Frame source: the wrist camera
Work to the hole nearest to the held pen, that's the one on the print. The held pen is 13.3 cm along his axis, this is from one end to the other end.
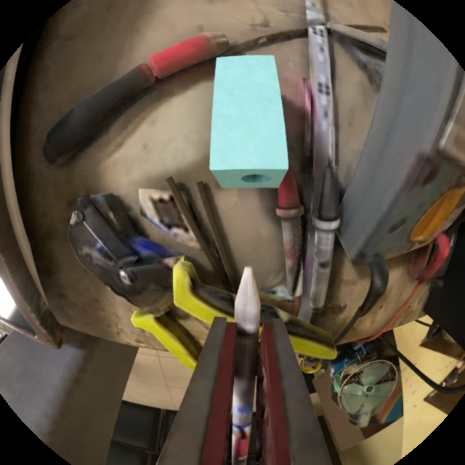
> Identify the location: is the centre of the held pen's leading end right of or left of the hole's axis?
Left
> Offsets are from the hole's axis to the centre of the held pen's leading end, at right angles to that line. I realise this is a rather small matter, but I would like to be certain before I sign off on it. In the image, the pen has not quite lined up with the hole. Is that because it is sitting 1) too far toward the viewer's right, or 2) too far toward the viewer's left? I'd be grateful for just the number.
2
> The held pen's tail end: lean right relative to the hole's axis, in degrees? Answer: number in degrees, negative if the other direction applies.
0
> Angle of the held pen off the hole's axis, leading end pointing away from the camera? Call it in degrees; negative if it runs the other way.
+1
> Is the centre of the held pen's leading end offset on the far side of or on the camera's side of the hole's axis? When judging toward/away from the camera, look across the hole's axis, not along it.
Camera's side
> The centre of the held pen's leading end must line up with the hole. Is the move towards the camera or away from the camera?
Away
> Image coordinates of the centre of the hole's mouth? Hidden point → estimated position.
(256, 178)
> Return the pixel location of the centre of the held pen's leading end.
(248, 266)
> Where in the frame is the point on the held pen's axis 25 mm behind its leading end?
(246, 346)
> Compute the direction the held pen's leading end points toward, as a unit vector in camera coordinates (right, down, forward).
[0.01, -1.00, 0.05]
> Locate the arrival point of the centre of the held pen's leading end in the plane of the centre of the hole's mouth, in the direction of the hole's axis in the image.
(248, 171)
